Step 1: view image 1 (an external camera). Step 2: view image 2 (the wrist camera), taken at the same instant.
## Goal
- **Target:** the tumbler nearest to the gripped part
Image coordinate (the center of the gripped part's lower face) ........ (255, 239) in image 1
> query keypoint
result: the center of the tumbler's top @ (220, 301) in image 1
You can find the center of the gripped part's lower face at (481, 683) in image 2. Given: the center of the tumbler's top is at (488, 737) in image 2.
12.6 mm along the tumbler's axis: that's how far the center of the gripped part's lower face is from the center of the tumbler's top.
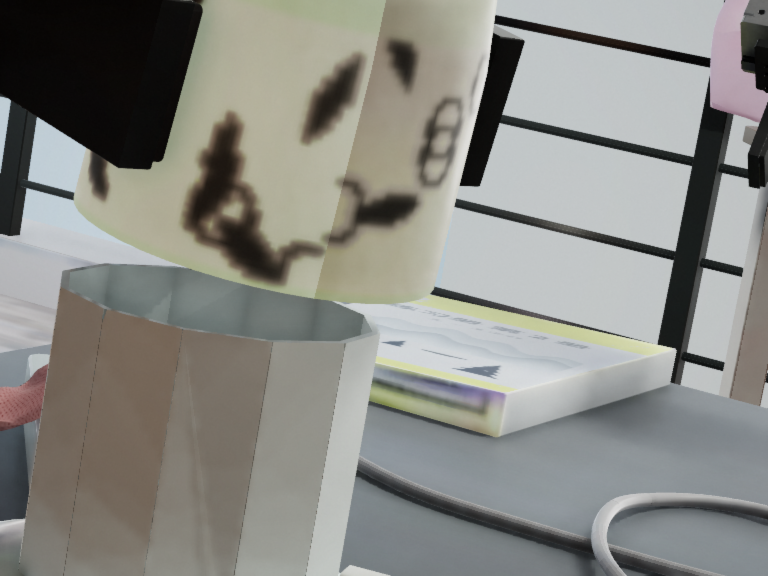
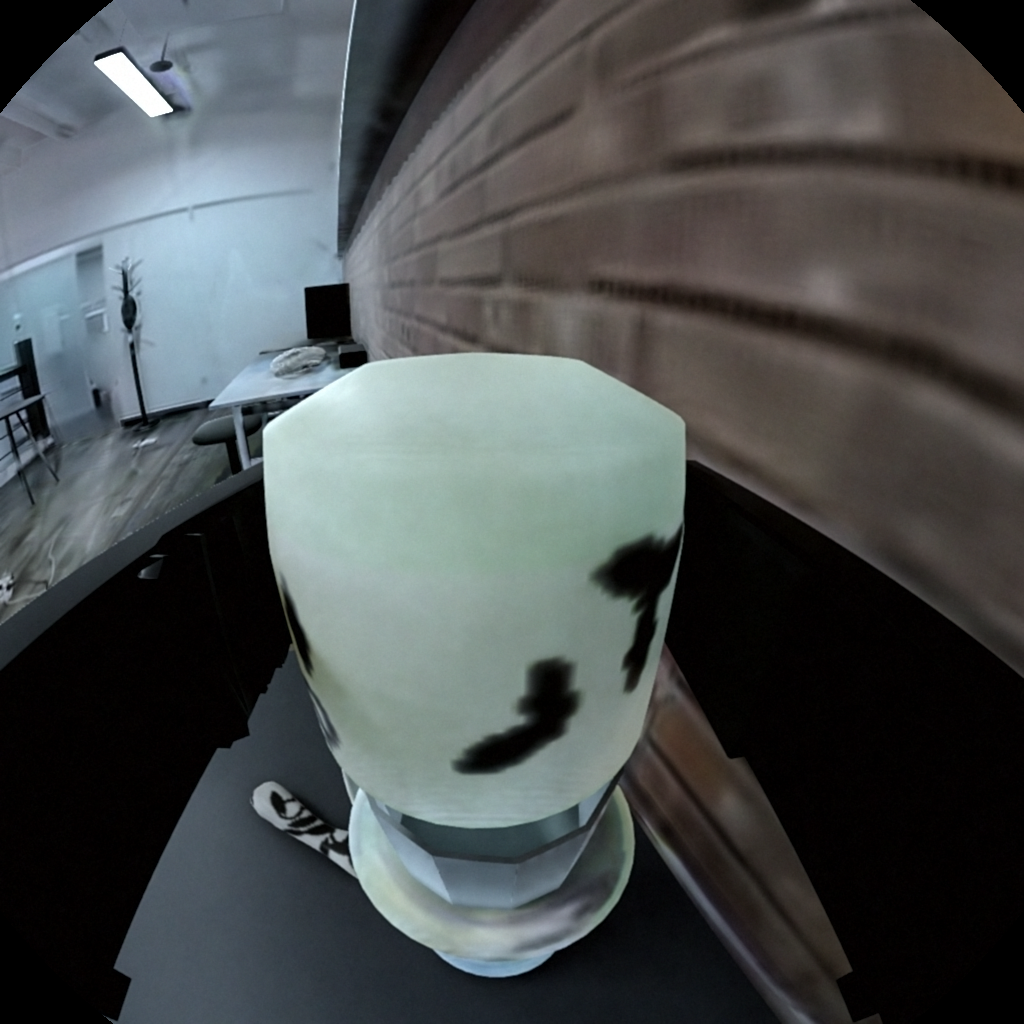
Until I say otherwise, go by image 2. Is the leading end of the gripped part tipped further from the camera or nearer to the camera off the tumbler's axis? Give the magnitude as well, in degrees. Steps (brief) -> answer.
If it were straight, the gripped part would be seen about 39° from end-on
It's seen about 45° from end-on
Its tail end leans 45 - 39 = 6° further from the camera, so its leading end points nearer to the camera
=> 6° nearer
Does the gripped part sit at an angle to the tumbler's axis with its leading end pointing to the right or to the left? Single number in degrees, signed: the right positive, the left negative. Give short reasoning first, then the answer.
Leading end at (481, 683)
50 mm back along its center line: (474, 432)
If it were straight, that would be at (479, 443)
The difference has a component of 5.7 px to the left
At about 7.01 px/mm, that's 5.7 / 7.01 = 0.8 mm
Its tail end leans asin(0.8 / 50) = 1° that way, so its leading end points to the right
=> 1
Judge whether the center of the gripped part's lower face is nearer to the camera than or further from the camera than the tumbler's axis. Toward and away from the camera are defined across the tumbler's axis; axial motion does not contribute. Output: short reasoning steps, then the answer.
Image 2: leading end at (481, 683), tumbler at (488, 737)
Image 1: leading end at (255, 239), tumbler at (220, 301)
Let g be the gap along the axis, d the offset away from image 2's camera, and s the offset to the right in image 2
s ≈ -1.3 mm
In image 2 it looks 11.0 mm out along the axis: 0.53 g + 0.85 d + 0.01 s = 11.0
In image 1 it looks 11.8 mm out along the axis: 0.98 g - 0.14 d - 0.13 s = 11.8
Solving: g = 12.6 mm, d = 5.1 mm
=> further
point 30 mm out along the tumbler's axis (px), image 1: (246, 136)
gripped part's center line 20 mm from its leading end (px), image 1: (282, 131)
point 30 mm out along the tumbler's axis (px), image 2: (488, 641)
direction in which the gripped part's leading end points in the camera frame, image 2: [-0.01, 0.92, 0.39]
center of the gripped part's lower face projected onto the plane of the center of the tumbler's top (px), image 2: (482, 718)
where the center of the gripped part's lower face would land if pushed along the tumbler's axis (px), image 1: (244, 308)
